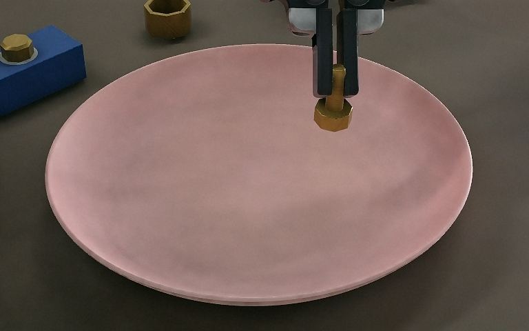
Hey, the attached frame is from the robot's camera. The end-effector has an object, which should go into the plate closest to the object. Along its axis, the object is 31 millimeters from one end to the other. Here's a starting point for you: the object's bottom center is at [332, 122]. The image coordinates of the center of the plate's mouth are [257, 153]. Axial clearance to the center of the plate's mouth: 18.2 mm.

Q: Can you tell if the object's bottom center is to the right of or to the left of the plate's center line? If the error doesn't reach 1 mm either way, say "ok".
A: Right
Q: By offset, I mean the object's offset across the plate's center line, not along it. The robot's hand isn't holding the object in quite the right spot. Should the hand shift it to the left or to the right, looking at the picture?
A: It should shift it to the left.
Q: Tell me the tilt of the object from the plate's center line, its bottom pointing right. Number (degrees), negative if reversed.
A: -3
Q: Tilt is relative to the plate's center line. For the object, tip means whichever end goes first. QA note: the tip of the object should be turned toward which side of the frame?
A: Right
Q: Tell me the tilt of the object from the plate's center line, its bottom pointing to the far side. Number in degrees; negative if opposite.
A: 4
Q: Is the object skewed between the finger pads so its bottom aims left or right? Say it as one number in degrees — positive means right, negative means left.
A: 0
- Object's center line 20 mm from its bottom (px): [336, 87]
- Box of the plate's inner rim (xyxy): [49, 48, 465, 295]
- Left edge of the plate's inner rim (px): [51, 152]
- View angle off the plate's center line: 54 degrees
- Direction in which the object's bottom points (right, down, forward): [-0.05, 0.76, 0.65]
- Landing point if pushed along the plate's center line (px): [331, 154]
